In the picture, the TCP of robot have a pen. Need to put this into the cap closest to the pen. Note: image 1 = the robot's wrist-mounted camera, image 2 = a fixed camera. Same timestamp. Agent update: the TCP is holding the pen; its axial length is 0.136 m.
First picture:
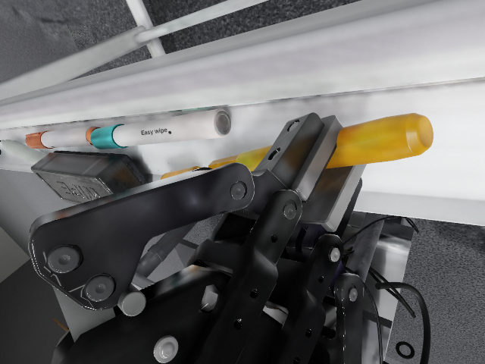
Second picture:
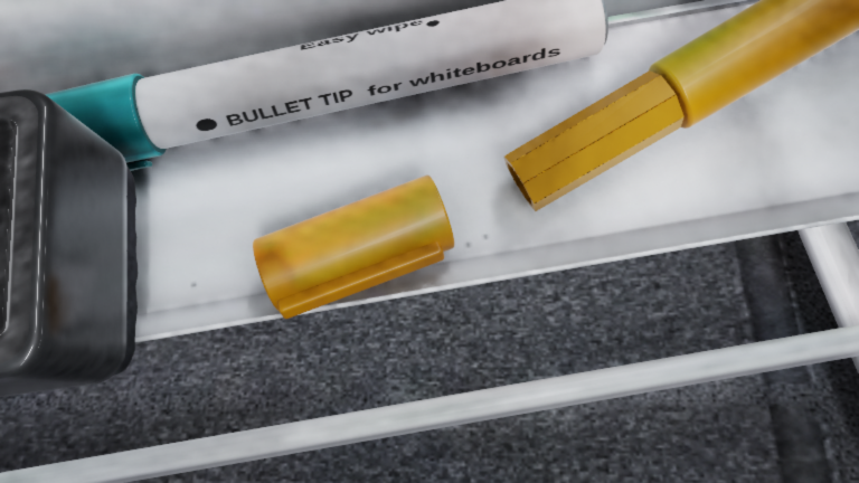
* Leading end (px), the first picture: (216, 170)
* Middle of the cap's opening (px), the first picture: (197, 177)
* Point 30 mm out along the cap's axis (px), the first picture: (226, 172)
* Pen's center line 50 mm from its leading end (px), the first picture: (260, 162)
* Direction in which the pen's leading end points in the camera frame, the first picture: [-0.56, 0.06, 0.82]
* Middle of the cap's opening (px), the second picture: (441, 211)
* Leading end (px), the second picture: (519, 183)
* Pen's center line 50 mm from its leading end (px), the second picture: (725, 64)
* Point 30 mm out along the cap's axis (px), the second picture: (574, 164)
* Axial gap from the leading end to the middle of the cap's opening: 18.3 mm
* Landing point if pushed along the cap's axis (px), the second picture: (439, 212)
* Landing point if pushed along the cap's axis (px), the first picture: (199, 173)
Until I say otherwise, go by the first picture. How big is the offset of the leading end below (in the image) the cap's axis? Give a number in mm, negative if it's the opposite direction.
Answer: -2.7
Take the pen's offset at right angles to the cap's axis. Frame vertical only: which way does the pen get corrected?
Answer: Toward the bottom
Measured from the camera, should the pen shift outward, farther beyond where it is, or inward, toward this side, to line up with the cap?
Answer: Inward
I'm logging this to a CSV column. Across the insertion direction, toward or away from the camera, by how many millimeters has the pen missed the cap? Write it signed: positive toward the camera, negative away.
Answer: -2.0
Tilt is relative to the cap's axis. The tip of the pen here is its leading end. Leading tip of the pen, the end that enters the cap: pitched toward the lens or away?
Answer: Away
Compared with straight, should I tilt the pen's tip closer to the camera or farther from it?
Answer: Closer to the camera.
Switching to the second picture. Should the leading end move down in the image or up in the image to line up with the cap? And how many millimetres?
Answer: Up, 0.1 mm
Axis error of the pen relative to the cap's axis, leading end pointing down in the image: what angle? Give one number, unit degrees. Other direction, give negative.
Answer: 11
